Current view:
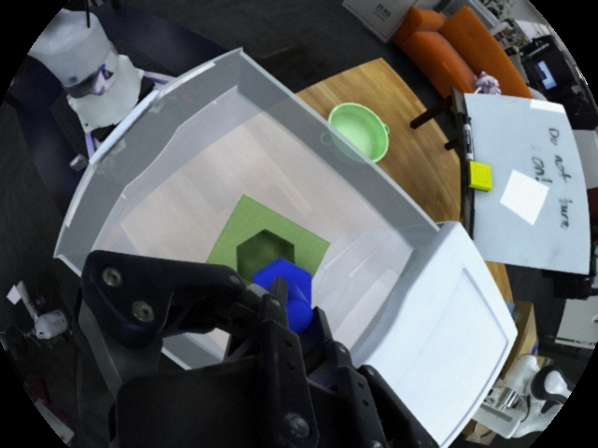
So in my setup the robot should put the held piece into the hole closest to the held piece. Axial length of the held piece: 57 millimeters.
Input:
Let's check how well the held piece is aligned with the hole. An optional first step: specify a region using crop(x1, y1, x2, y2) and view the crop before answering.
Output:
crop(200, 190, 370, 360)
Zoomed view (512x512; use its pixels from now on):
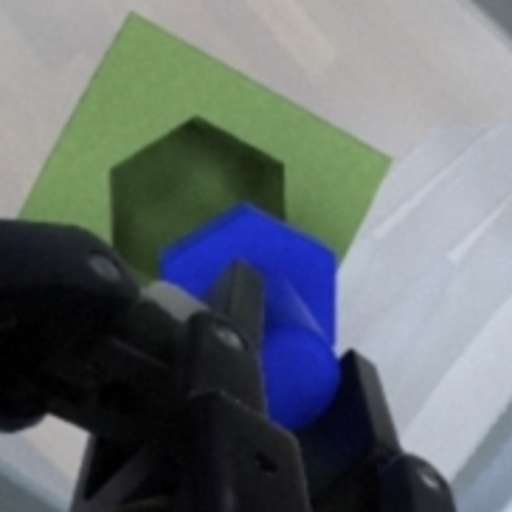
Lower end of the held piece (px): (244, 292)
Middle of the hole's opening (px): (199, 217)
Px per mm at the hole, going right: 3.7
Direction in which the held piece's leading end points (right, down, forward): [-0.20, -0.03, 0.98]
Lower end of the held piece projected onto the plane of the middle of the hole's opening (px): (241, 289)
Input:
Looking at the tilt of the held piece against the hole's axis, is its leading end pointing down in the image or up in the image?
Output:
Up
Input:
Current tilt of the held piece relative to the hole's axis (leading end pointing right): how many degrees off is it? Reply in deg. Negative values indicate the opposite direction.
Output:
2
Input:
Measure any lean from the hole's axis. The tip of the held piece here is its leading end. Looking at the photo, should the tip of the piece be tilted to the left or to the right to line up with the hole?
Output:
To the left.
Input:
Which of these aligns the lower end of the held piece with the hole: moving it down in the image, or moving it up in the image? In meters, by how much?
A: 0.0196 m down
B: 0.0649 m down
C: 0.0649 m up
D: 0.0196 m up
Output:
D
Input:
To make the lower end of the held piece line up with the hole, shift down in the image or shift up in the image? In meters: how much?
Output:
Up, 0.0196 m
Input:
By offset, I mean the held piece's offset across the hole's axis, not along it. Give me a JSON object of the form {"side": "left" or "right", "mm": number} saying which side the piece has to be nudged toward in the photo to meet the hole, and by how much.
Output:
{"side": "left", "mm": 11.3}
